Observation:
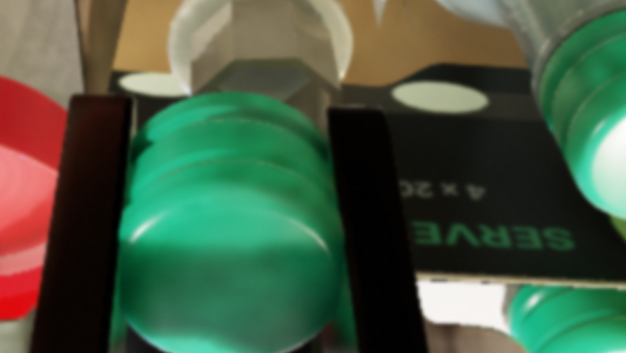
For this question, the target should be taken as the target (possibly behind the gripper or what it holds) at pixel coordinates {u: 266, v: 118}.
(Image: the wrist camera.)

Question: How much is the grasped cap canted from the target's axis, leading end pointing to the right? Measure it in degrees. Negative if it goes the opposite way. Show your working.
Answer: Leading end at [229, 178]
10 mm back along its center line: [229, 240]
If it were straight, that would be at [230, 244]
The difference has a component of 0.4 px to the left
At about 9.23 px/mm, that's 0.4 / 9.23 = 0.0 mm
Its rear end leans asin(0.0 / 10) = 0° that way
Answer: 0
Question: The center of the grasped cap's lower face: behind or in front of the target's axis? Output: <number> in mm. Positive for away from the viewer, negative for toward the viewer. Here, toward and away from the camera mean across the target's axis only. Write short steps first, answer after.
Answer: Leading end at [229, 178], target at [266, 118]
Gap along the axis ≈ 10.2 mm
Pushed straight on, it lands at [227, 121]
Its miss has a component of 0.5 px away from the viewer
Scale that way ≈ 6.06 px/mm
Offset = 0.5 / 6.06 = 0.1 mm
Answer: 0.1
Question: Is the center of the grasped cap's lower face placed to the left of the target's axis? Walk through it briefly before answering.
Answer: Leading end at [229, 178], target at [266, 118]
Gap along the axis ≈ 10.2 mm
Pushed straight on, it lands at [227, 121]
Its miss has a component of 38.3 px to the left
Scale that way ≈ 7.87 px/mm
Offset = 38.3 / 7.87 = 4.9 mm
Answer: yes
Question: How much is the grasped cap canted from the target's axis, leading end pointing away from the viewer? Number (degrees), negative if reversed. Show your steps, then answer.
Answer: Leading end at [229, 178]
10 mm back along its center line: [229, 240]
If it were straight, that would be at [230, 244]
The difference has a component of 3.9 px toward the viewer
At about 6.49 px/mm, that's 3.9 / 6.49 = 0.6 mm
Its rear end leans asin(0.6 / 10) = 3° that way, so its leading end points away from the viewer
Answer: 3
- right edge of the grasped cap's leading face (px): [337, 172]
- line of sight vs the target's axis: 41°
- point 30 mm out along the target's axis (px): [281, 317]
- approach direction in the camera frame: [-0.05, -0.51, 0.86]
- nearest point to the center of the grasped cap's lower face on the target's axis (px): [270, 175]
